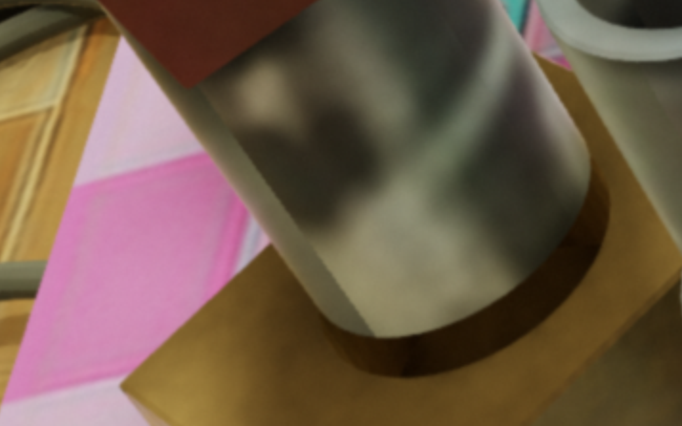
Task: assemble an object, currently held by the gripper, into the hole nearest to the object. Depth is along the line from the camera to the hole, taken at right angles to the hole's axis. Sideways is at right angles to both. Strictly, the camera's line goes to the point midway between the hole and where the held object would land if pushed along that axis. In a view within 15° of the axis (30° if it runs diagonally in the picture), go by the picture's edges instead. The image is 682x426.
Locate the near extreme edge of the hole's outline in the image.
(518, 339)

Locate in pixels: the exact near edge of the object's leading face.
(500, 298)

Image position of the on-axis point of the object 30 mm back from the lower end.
(322, 29)

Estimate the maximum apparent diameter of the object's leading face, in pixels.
314 px

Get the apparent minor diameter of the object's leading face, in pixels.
180 px

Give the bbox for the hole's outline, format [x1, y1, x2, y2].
[318, 135, 610, 376]

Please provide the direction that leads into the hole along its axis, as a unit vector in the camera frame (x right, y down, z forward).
[0.43, 0.65, 0.62]

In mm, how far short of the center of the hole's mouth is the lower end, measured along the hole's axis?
2.6 mm

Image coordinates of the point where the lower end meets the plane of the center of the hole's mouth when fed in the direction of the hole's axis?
(458, 234)

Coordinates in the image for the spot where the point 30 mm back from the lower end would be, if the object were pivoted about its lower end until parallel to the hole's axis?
(326, 32)

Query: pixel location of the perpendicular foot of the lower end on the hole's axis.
(452, 237)

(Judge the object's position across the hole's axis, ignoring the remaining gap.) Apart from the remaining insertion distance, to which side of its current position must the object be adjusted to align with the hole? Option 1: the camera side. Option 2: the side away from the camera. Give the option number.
1

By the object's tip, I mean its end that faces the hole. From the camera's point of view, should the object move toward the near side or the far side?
Toward the near side.

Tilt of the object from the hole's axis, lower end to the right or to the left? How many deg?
0 degrees

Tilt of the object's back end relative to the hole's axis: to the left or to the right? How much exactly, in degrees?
0 degrees

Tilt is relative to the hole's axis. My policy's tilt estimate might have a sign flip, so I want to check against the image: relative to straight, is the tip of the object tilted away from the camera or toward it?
The tip is tilted toward the camera.
